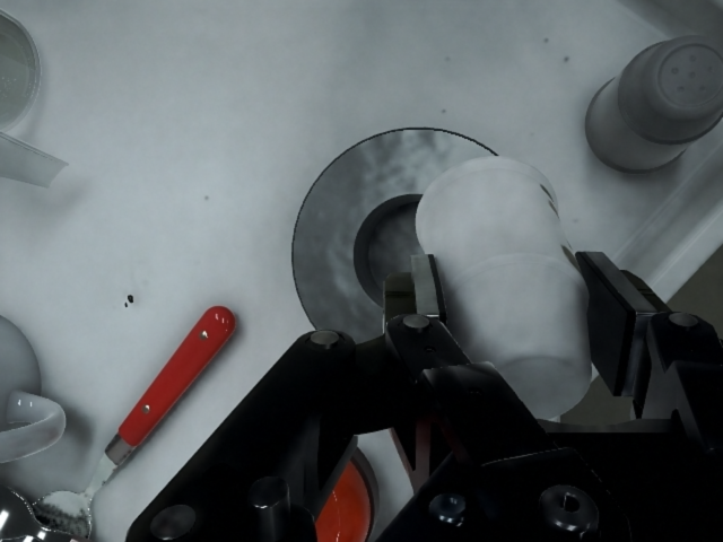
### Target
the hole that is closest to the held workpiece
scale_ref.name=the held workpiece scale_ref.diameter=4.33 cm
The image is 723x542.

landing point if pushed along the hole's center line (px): (485, 223)

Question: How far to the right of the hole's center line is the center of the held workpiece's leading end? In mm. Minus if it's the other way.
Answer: +27.1

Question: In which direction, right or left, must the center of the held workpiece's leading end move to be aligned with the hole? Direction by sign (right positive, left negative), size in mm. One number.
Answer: -27.1
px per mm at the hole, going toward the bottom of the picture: 2.6
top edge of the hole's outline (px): (413, 193)

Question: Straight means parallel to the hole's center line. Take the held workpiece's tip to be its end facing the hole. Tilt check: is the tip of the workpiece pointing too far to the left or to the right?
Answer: left

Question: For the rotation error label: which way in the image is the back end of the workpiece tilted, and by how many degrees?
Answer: Right, 9°

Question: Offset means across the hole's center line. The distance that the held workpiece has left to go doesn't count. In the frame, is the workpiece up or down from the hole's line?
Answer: It's up from the line in the frame.

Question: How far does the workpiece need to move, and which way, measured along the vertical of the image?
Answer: 11.8 mm toward the bottom
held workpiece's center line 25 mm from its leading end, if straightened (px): (484, 211)
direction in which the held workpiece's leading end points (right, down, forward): [0.01, -0.62, 0.78]
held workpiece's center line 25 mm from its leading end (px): (498, 267)
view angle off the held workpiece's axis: 35 degrees
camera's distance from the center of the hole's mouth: 23.4 cm

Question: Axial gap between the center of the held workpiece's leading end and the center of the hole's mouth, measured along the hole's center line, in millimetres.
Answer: Hard to tell when looking along the axis: roughly 22 to 46 mm. A side view would help.
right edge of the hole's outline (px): (475, 255)
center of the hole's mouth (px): (413, 255)
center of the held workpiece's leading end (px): (485, 217)

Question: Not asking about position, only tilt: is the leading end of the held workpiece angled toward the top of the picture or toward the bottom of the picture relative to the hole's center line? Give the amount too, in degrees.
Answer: 37 degrees up

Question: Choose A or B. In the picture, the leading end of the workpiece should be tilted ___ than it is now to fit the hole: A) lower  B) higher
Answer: A
